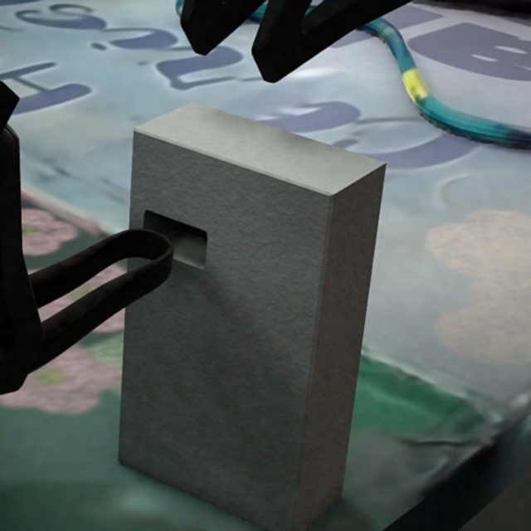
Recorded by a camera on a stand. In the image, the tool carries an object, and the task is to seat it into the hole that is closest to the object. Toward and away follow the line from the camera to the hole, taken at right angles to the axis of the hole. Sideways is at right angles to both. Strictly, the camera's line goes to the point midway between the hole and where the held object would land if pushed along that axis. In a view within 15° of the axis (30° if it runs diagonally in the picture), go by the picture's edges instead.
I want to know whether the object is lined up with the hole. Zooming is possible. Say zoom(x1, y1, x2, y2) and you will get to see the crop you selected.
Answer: zoom(0, 120, 250, 370)
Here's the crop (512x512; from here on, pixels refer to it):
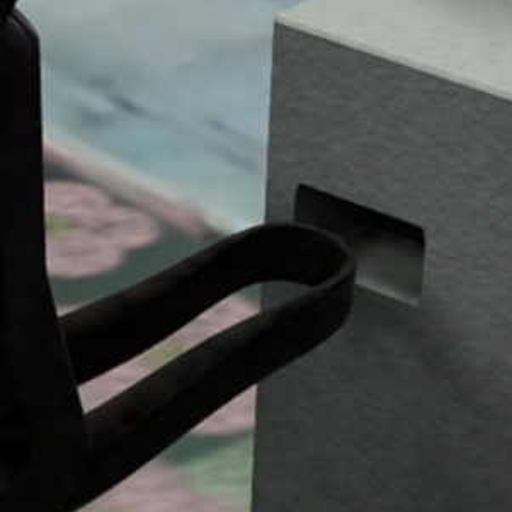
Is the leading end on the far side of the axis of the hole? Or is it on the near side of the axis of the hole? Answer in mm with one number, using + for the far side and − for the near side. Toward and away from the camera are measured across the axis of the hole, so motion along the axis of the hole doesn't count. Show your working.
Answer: Leading end at [329, 259], hole at [357, 244]
Gap along the axis ≈ 6.5 mm
Pushed straight in, it lands at [358, 243]
Its miss has a component of 1.0 px to the near side
Scale that way ≈ 5.6 px/mm
Offset = 1.0 / 5.6 = 0.2 mm
So: -0.2
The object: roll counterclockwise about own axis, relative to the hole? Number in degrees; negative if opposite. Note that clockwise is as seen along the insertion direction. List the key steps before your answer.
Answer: Across its leading end, its midline runs from [300, 244] to [358, 273]
Matched to the hole, that would run from [299, 248] to [358, 270]
So it's rolled about 6° clockwise
So: -6
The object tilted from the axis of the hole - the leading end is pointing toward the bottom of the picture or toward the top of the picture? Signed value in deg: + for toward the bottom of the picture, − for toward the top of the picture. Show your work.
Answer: Leading end at [329, 259]
30 mm back along its center line: [184, 340]
If it were straight, that would be at [184, 339]
The difference has a component of 0.7 px toward the bottom of the picture
At about 8.14 px/mm, that's 0.7 / 8.14 = 0.1 mm
Its rear end leans asin(0.1 / 30) = 0° that way
So: 0
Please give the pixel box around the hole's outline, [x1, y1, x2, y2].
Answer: [291, 181, 426, 308]
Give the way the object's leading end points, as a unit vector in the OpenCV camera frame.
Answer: [0.53, -0.34, 0.77]
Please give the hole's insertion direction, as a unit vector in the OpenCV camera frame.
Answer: [0.54, -0.34, 0.77]
